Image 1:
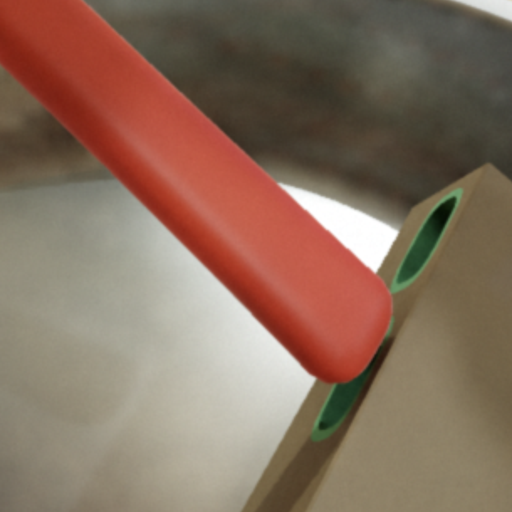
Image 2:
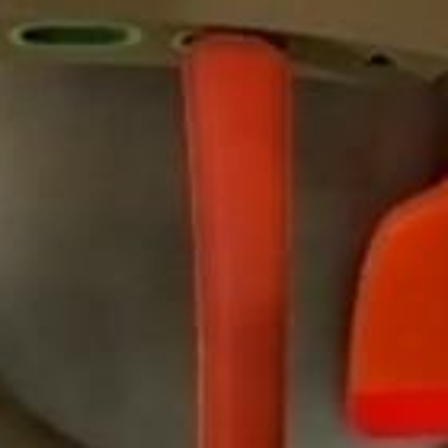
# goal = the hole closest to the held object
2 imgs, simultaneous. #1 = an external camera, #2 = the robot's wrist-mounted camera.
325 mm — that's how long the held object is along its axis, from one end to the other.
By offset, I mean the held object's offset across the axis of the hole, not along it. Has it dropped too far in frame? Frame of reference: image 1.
No

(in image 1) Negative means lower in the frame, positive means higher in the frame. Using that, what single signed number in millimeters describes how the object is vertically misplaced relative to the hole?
+5.2 mm

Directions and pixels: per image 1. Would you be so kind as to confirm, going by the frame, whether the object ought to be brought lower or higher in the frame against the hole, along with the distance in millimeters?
Lower, 5.2 mm

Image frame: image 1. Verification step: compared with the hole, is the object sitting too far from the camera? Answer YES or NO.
NO

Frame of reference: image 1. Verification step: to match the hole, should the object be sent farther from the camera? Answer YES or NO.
YES

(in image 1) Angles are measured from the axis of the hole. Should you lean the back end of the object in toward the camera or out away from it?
away

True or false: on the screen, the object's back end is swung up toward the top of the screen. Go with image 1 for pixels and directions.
True

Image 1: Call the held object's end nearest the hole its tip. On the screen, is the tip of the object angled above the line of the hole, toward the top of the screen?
No
